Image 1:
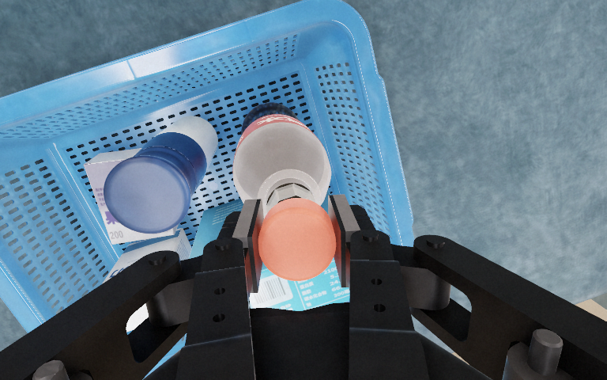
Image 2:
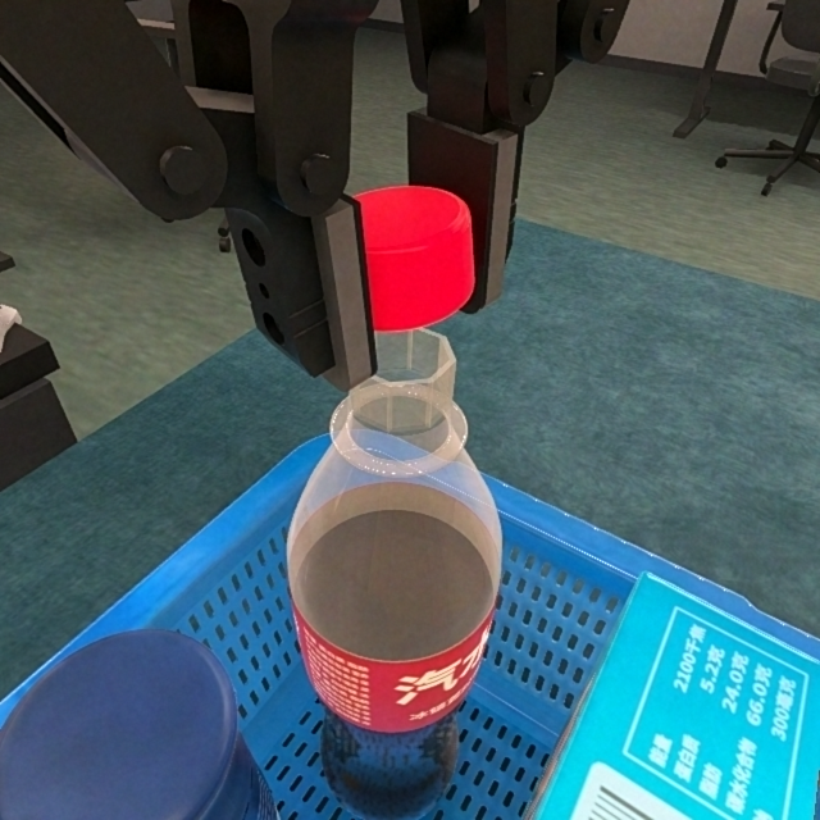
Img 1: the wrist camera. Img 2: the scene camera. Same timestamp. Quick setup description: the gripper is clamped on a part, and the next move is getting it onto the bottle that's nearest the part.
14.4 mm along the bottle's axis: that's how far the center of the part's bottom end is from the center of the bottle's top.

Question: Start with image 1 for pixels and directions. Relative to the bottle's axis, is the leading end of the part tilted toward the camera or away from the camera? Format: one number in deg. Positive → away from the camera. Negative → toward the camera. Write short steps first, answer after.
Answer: If it were straight, the part would be seen about 27° from end-on
It's seen about 20° from end-on
Its rear end leans 27 - 20 = 7° toward the camera, so its leading end points away from the camera
Final answer: 7

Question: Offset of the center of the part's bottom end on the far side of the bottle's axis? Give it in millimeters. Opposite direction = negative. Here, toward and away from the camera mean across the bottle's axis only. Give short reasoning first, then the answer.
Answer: Image 1: leading end at (297,230), bottle at (293,217)
Image 2: leading end at (401,293), bottle at (401,352)
Let g be the gap along the axis, d the offset away from image 1's camera, and s the offset to the right in image 1
s ≈ -0.1 mm
In image 1 it looks 5.8 mm out along the axis: 0.41 g + 0.91 d = 5.8
In image 2 it looks 11.8 mm out along the axis: 0.81 g - 0.35 d + 0.46 s = 11.8
Solving: g = 14.5 mm, d = -0.2 mm
Final answer: -0.2
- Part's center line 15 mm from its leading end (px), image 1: (297,245)
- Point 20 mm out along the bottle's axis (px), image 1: (299,237)
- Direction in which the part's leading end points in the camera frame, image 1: [-0.01, -0.24, 0.97]
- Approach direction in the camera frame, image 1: [-0.13, -0.33, 0.94]
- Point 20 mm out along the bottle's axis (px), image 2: (403,269)
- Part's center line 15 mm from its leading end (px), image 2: (391,223)
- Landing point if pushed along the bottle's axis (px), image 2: (400,352)
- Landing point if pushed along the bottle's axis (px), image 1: (293,217)
